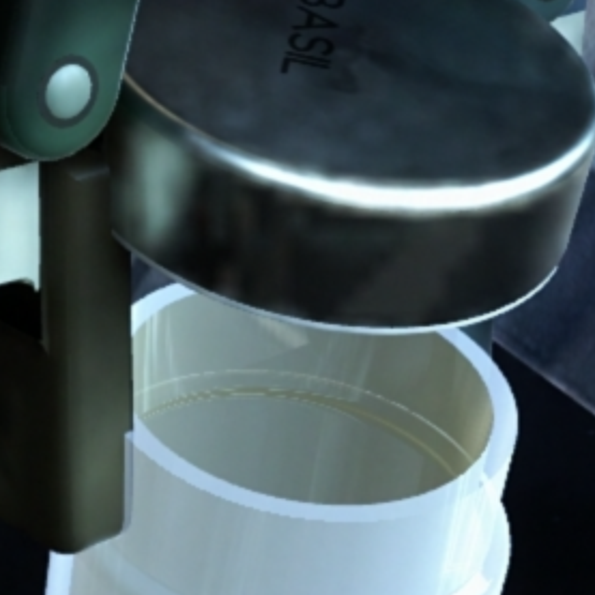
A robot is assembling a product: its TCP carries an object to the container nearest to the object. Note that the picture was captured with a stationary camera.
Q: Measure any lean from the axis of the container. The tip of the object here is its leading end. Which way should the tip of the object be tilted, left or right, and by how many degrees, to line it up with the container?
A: Right, 2.1 degrees

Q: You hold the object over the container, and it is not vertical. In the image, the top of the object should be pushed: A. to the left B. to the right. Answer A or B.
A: A

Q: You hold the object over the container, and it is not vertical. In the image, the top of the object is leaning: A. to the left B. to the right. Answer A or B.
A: B

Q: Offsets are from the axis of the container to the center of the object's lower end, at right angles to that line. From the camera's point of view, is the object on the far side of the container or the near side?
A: The far side

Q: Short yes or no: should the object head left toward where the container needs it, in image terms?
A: No
